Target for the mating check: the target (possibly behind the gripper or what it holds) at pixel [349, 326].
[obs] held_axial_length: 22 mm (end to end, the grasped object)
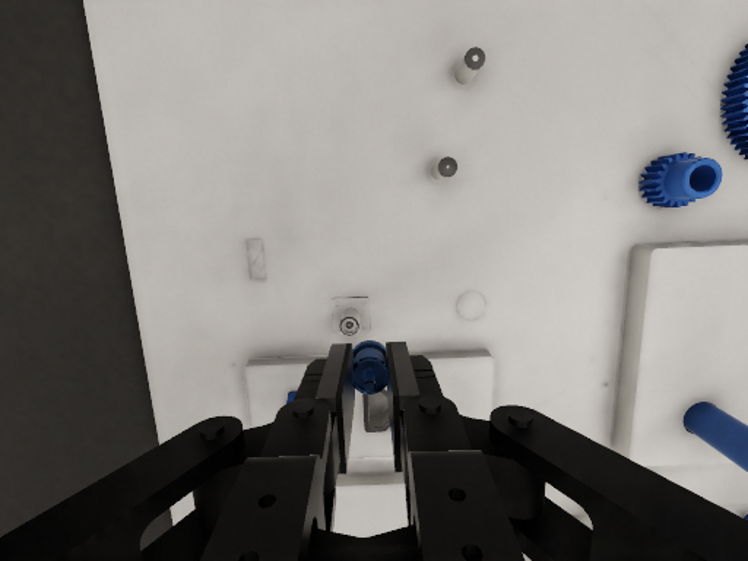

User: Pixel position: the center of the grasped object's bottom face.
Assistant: [369, 358]
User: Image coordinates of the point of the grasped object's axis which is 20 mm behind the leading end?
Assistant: [369, 383]
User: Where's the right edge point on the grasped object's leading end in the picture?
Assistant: [389, 359]
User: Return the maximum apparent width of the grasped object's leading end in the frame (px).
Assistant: 39 px
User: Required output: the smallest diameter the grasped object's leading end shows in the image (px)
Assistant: 36 px
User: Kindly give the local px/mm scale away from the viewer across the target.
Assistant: 2.2
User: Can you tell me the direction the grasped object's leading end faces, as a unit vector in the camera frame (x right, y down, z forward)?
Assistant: [0.00, -0.19, 0.98]
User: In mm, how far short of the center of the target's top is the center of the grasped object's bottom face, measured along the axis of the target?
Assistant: 24.6 mm
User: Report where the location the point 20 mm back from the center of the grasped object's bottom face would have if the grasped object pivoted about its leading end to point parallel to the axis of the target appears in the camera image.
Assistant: [369, 383]
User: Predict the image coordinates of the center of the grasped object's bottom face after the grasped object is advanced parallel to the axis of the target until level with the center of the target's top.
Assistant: [370, 335]
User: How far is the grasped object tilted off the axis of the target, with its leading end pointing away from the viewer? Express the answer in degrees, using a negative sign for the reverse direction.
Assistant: 0.2
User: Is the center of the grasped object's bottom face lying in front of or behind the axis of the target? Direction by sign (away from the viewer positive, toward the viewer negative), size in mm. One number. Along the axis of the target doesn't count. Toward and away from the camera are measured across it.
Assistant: 3.1
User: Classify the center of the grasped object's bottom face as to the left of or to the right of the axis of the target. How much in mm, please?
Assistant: right, 9.3 mm
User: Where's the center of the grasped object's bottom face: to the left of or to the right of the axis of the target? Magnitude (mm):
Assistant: right, 9.3 mm
